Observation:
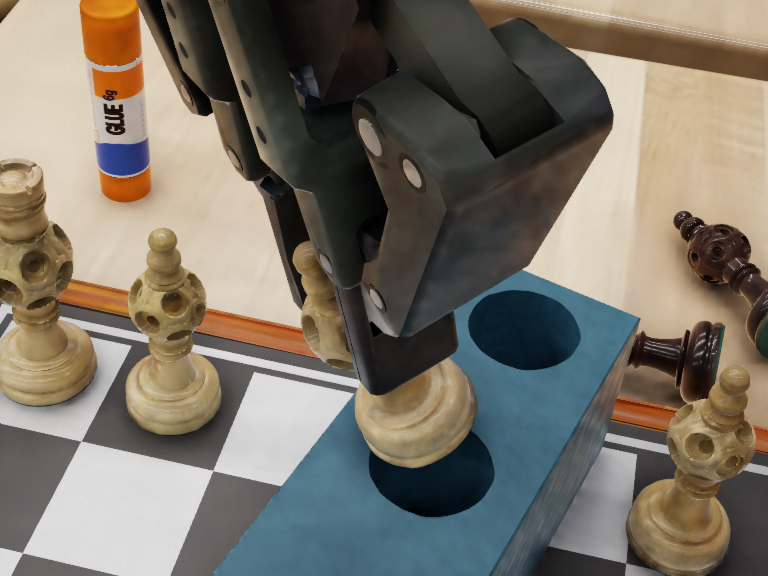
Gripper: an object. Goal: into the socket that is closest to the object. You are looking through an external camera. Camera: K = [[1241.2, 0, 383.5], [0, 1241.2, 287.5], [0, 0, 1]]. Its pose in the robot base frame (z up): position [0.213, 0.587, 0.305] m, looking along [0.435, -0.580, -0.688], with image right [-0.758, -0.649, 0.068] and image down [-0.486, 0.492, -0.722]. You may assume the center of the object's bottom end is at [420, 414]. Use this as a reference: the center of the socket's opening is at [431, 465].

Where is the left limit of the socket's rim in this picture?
[368, 455]

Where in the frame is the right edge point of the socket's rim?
[494, 474]

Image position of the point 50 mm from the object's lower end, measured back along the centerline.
[340, 300]

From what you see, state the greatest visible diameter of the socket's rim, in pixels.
127 px

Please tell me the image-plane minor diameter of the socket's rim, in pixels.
98 px

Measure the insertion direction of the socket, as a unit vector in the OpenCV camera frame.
[-0.07, 0.72, 0.69]

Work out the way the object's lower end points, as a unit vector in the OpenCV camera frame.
[0.35, 0.54, 0.76]

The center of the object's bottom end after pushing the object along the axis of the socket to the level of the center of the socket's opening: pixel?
[417, 435]

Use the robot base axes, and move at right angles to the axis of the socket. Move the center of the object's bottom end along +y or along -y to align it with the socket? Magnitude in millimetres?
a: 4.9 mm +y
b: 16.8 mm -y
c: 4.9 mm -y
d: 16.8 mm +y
a

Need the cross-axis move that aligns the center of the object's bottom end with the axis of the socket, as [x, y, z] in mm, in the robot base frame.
[-8.2, 4.9, 0.0]

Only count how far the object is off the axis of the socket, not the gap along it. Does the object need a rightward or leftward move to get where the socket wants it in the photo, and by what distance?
Rightward, 4.2 mm

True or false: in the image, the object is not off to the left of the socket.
False

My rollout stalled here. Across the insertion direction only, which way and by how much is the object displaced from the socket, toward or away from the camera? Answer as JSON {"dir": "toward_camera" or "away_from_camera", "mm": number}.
{"dir": "away_from_camera", "mm": 8.5}

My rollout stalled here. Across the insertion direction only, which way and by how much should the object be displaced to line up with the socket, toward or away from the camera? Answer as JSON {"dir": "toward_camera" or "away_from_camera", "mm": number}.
{"dir": "toward_camera", "mm": 8.5}

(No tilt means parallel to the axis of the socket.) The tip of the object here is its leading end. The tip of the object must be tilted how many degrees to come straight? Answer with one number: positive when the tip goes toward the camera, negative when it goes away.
+15°

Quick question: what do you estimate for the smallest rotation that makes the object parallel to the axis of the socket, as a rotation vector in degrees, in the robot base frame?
[24, -12, 0]
